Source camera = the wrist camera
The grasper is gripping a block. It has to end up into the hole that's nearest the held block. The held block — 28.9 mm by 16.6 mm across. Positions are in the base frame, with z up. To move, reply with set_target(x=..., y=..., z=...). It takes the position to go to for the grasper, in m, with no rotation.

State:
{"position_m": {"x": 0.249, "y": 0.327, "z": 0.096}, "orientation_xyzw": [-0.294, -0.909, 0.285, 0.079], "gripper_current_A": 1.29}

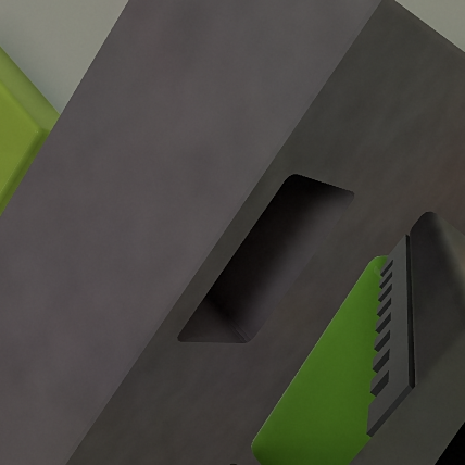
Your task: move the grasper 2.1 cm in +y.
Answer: set_target(x=0.249, y=0.348, z=0.096)
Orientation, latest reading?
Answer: [-0.294, -0.909, 0.285, 0.079]
